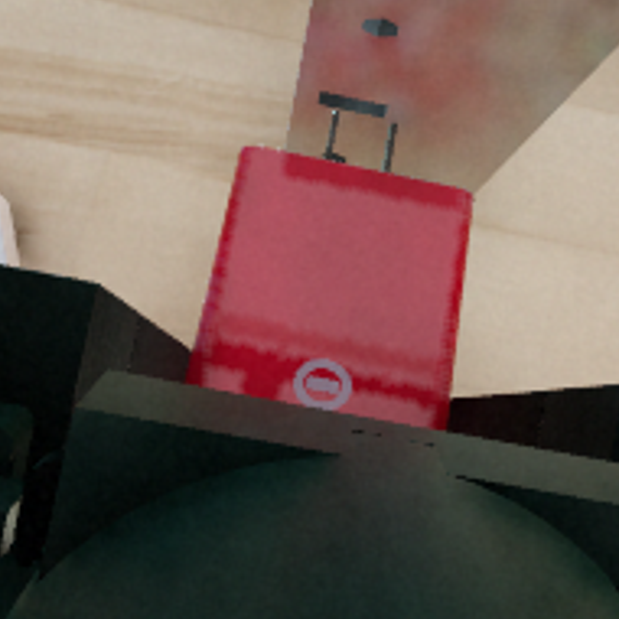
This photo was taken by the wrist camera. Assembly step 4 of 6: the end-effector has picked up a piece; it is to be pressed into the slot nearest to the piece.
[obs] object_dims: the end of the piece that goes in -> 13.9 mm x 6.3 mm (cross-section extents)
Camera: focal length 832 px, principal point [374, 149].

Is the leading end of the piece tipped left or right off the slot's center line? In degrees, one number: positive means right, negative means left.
0
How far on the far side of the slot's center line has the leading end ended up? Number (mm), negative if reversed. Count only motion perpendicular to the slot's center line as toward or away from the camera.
6
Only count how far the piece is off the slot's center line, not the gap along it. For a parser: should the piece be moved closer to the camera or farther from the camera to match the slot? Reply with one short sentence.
It should be moved closer to the camera.
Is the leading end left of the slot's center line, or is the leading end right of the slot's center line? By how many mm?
right, 3 mm
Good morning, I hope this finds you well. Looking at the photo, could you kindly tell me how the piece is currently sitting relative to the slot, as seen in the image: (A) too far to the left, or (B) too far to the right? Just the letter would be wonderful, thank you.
B
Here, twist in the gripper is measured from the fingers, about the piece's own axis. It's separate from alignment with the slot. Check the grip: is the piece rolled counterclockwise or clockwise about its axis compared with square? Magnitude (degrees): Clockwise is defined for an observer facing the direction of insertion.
0°
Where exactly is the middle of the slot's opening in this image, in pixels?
[353, 105]
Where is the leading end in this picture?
[364, 120]
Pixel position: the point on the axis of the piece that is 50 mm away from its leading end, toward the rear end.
[323, 349]
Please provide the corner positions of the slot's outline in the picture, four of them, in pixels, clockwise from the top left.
[320, 91], [390, 105], [384, 118], [317, 104]
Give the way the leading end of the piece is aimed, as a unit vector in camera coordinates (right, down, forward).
[0.16, -0.91, 0.39]
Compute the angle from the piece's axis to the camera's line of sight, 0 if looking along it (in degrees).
65°
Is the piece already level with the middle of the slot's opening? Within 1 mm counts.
yes
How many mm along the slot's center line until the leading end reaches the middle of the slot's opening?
0 mm
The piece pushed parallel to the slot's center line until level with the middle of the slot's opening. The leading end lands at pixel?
[364, 118]
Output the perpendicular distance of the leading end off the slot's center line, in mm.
7 mm
